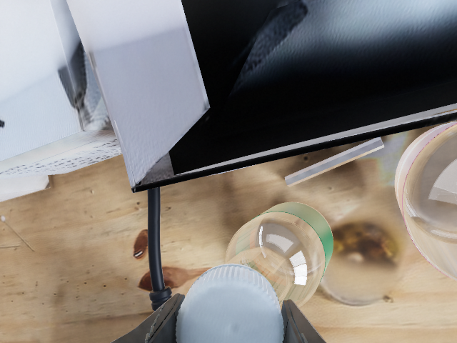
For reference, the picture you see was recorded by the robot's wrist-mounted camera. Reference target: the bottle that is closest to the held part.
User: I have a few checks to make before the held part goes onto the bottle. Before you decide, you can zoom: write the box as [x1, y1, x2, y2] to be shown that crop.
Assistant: [160, 193, 310, 343]
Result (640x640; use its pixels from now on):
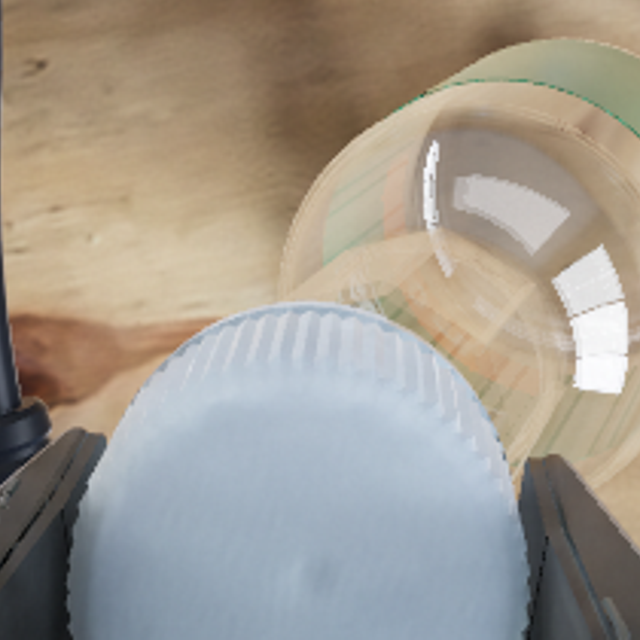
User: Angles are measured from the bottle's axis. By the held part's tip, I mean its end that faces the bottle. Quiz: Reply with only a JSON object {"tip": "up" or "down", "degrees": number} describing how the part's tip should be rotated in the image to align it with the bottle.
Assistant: {"tip": "up", "degrees": 7}
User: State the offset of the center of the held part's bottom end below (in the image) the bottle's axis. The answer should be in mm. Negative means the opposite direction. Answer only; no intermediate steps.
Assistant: 0
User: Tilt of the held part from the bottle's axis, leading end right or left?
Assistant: left
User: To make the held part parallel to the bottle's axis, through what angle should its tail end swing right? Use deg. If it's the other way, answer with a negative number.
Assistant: -16
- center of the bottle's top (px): (368, 429)
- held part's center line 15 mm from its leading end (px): (300, 561)
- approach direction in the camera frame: [0.32, -0.07, 0.94]
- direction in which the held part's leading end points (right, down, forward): [0.04, 0.05, 1.00]
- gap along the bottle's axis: 17 mm
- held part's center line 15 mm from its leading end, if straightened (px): (241, 581)
